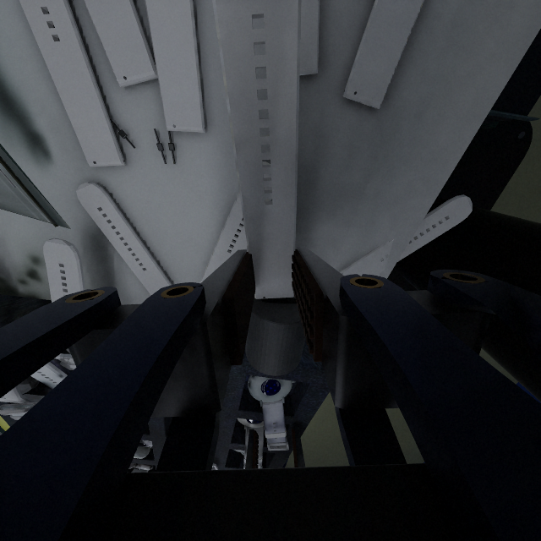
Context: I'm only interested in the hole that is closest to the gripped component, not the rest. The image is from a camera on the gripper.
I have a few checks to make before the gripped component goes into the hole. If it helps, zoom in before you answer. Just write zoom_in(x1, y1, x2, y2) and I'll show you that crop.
zoom_in(170, 110, 390, 330)
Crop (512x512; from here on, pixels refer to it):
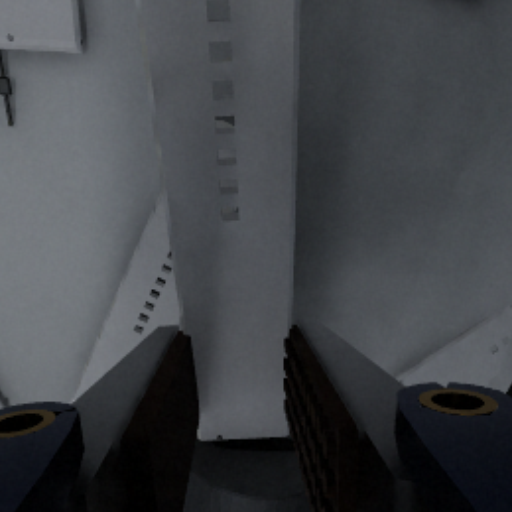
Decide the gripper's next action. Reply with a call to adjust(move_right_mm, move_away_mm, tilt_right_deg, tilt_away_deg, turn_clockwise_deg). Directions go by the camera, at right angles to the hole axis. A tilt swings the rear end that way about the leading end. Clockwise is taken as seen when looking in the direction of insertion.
adjust(3.6, 1.3, 7, 12, 0)
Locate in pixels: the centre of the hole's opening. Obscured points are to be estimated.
[257, 443]
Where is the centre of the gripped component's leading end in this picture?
[243, 435]
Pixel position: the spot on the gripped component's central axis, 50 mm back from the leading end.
[231, 239]
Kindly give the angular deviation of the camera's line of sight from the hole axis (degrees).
53°
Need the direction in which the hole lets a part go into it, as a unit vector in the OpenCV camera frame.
[-0.09, 0.87, 0.49]
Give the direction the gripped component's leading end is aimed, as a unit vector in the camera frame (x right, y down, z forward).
[0.05, 0.76, 0.65]
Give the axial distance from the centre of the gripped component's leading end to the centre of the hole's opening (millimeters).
2.8 mm
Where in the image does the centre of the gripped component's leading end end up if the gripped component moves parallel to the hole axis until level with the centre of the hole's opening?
[242, 444]
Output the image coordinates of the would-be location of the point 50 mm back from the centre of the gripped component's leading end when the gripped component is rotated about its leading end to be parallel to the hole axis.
[268, 223]
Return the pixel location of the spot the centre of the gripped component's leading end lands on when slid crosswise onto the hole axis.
[258, 434]
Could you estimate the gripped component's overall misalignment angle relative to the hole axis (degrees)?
14°
